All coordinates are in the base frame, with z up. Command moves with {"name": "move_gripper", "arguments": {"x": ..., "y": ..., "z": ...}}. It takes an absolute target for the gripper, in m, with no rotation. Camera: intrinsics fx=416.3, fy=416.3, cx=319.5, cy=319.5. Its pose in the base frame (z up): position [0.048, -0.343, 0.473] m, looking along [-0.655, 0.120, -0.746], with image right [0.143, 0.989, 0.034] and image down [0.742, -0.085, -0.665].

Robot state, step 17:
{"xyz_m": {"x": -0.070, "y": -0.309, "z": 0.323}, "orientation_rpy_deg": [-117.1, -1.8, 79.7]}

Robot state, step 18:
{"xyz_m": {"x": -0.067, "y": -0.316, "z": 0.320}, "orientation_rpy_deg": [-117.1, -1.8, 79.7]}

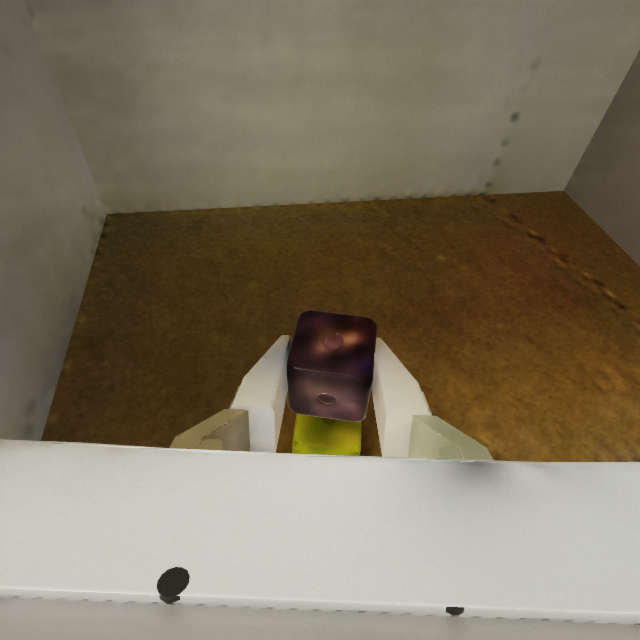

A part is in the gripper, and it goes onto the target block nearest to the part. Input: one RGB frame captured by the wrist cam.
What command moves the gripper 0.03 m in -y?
{"name": "move_gripper", "arguments": {"x": -0.067, "y": -0.346, "z": 0.320}}
